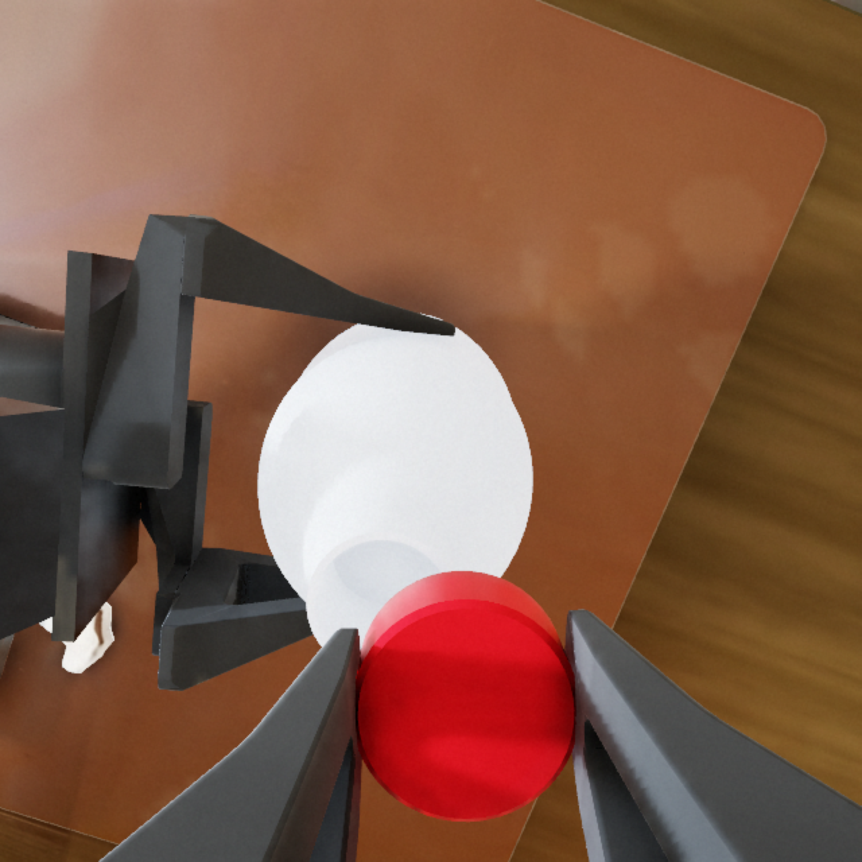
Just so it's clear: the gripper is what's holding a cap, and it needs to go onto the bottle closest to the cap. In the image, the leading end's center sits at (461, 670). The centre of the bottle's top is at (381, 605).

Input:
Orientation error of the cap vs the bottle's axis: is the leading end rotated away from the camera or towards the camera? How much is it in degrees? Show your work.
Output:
Leading end at (461, 670)
10 mm back along its center line: (464, 698)
If it were straight, that would be at (465, 704)
The difference has a component of 5.9 px towards the camera
At about 6.7 px/mm, that's 5.9 / 6.7 = 0.9 mm
Its back end leans asin(0.9 / 10) = 5° that way, so its leading end points away from the camera
So: Away, 5°
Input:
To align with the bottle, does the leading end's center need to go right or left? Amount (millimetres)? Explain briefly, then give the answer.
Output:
Leading end at (461, 670), bottle at (381, 605)
Gap along the axis ≈ 10.1 mm
Pushed straight on, it lands at (458, 642)
Its miss has a component of 76.1 px right
Scale that way ≈ 6.12 px/mm
Offset = 76.1 / 6.12 = 12.4 mm
So: Left, 12.4 mm
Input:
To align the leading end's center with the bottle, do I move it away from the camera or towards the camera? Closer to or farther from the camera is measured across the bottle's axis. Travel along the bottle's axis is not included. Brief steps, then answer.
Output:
Leading end at (461, 670), bottle at (381, 605)
Gap along the axis ≈ 10.1 mm
Pushed straight on, it lands at (458, 642)
Its miss has a component of 38.0 px away from the camera
Scale that way ≈ 5.8 px/mm
Offset = 38.0 / 5.8 = 6.6 mm
So: Towards
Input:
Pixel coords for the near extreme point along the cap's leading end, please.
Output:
(461, 569)
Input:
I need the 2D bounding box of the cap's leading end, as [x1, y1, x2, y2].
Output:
[358, 569, 564, 770]
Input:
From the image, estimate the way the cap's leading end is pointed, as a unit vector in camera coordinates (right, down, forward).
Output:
[0.00, -0.07, 1.00]
